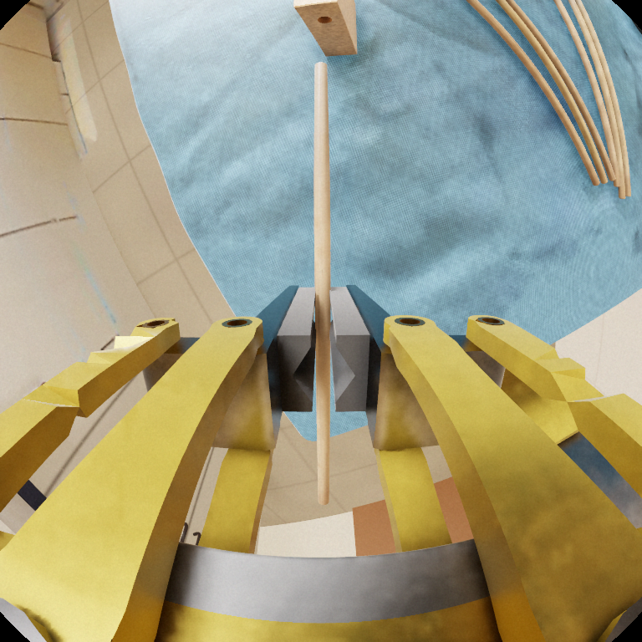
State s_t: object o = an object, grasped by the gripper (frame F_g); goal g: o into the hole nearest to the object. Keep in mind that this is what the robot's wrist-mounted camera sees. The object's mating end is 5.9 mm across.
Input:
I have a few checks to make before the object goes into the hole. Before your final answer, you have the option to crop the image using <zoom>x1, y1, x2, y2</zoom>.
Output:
<zoom>220, 0, 370, 150</zoom>
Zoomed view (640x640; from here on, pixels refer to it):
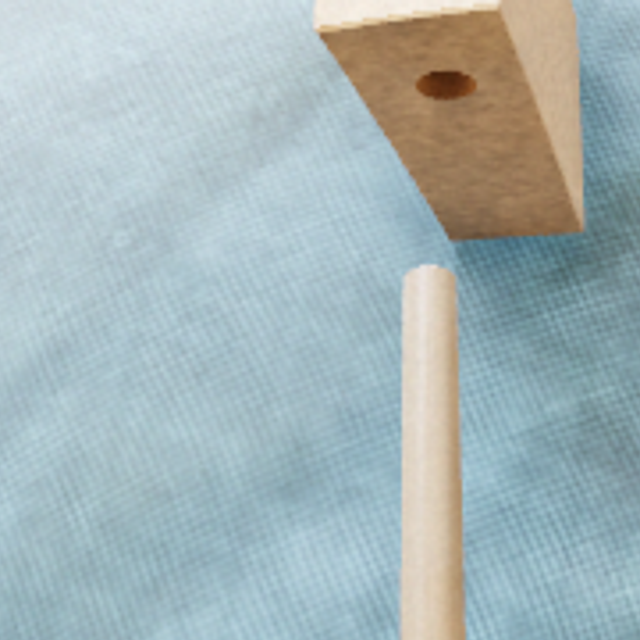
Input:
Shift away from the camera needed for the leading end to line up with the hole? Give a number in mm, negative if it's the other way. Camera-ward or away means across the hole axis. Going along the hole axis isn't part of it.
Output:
6.1
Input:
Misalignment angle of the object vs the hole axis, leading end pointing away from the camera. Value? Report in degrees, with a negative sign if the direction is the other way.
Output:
6
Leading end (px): [430, 275]
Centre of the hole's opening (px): [446, 85]
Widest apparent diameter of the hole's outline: 61 px
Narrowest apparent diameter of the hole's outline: 29 px
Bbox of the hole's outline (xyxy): [415, 70, 476, 99]
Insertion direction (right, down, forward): [0.00, -0.91, -0.41]
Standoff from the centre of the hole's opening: 29.3 mm
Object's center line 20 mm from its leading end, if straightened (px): [430, 447]
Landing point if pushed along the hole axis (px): [429, 57]
